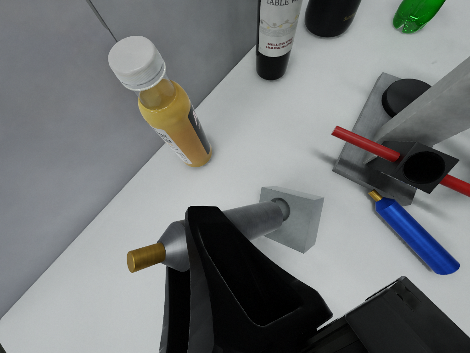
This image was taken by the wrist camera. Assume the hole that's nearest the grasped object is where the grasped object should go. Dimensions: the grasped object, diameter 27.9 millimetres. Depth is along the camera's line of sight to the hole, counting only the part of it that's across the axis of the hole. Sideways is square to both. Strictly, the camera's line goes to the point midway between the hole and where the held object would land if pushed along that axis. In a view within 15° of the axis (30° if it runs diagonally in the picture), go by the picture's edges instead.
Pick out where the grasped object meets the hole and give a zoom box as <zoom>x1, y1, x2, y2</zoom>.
<zoom>210, 120, 350, 260</zoom>
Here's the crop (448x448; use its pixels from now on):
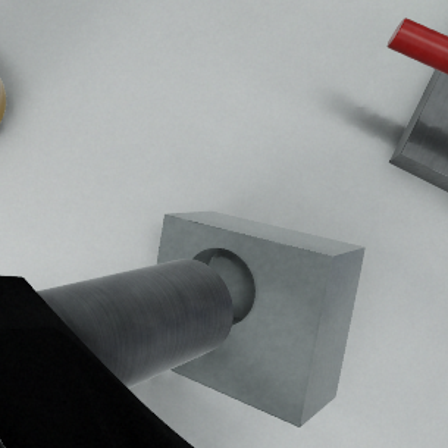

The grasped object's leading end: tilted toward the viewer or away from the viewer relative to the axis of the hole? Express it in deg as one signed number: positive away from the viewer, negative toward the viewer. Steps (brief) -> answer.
If it were straight, the grasped object would be seen about 31° from end-on
It's seen about 34° from end-on
Its rear end leans 34 - 31 = 3° away from the viewer, so its leading end points toward the viewer
Final answer: -3

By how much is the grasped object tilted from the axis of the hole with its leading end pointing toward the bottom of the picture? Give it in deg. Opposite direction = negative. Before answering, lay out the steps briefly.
Leading end at [193, 304]
30 mm back along its center line: [132, 325]
If it were straight, that would be at [136, 322]
The difference has a component of 1.9 px toward the bottom of the picture
At about 3.93 px/mm, that's 1.9 / 3.93 = 0.5 mm
Its rear end leans asin(0.5 / 30) = 1° that way, so its leading end points toward the top of the picture
Final answer: -1

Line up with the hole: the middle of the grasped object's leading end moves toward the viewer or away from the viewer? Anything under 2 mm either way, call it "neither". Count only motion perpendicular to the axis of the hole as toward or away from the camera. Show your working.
Leading end at [193, 304], hole at [218, 286]
Gap along the axis ≈ 43.4 mm
Pushed straight in, it lands at [254, 286]
Its miss has a component of 34.1 px toward the viewer
Scale that way ≈ 2.51 px/mm
Offset = 34.1 / 2.51 = 13.6 mm
Final answer: Away
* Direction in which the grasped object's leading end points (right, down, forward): [0.68, -0.03, 0.74]
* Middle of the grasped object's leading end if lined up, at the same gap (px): [154, 304]
